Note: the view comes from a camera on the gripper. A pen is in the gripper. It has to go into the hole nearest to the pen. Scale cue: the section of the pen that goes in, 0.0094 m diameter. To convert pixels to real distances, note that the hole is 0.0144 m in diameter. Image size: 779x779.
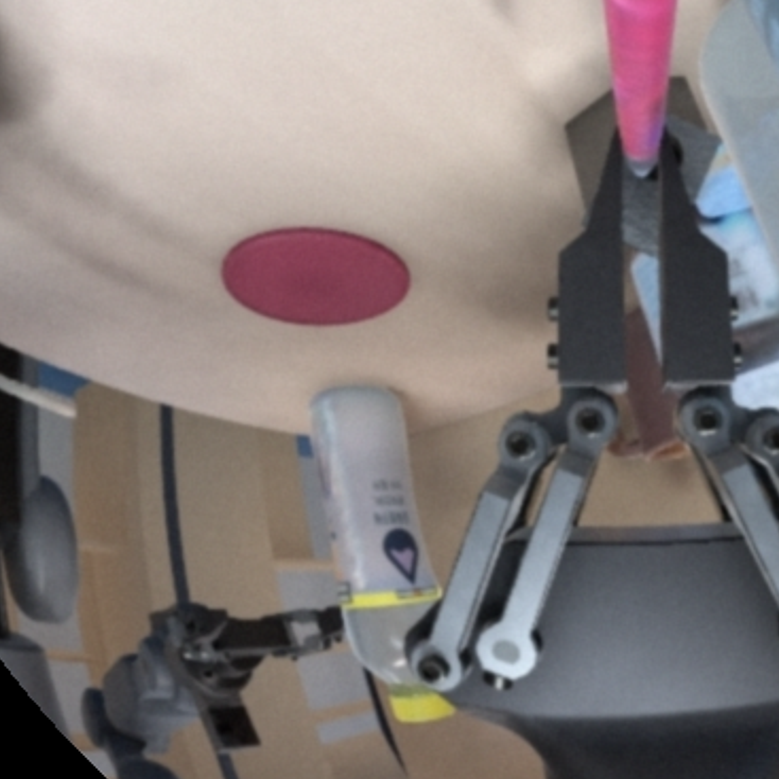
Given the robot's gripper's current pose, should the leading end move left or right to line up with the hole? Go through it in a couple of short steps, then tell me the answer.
Leading end at [641, 169], hole at [658, 155]
Gap along the axis ≈ 2.2 mm
Pushed straight in, it lands at [641, 169]
Its miss has a component of 16.3 px left
Scale that way ≈ 3.48 px/mm
Offset = 16.3 / 3.48 = 4.7 mm
Final answer: Right

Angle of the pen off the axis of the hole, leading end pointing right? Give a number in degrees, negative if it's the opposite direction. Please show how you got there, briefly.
Leading end at [641, 169]
50 mm back along its center line: [641, 112]
If it were straight, that would be at [636, 152]
The difference has a component of 3.7 px right
At about 4.9 px/mm, that's 3.7 / 4.9 = 0.8 mm
Its back end leans asin(0.8 / 50) = 1° that way, so its leading end points left
Final answer: -1

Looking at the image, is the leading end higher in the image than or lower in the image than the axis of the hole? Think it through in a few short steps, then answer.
Leading end at [641, 169], hole at [658, 155]
Gap along the axis ≈ 2.2 mm
Pushed straight in, it lands at [641, 169]
Its miss has a component of 14.4 px down in the image
Scale that way ≈ 3.48 px/mm
Offset = 14.4 / 3.48 = 4.1 mm
Final answer: Lower

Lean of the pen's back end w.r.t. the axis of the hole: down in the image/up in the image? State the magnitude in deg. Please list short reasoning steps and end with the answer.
Leading end at [641, 169]
50 mm back along its center line: [641, 112]
If it were straight, that would be at [636, 152]
The difference has a component of 40.1 px up in the image
At about 4.88 px/mm, that's 40.1 / 4.88 = 8.2 mm
Its back end leans asin(8.2 / 50) = 9° that way, so its leading end points down in the image
Final answer: Up, 9 degrees
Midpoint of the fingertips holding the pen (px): [640, 120]
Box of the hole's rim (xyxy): [633, 130, 683, 180]
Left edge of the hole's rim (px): [633, 155]
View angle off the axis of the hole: 5 degrees
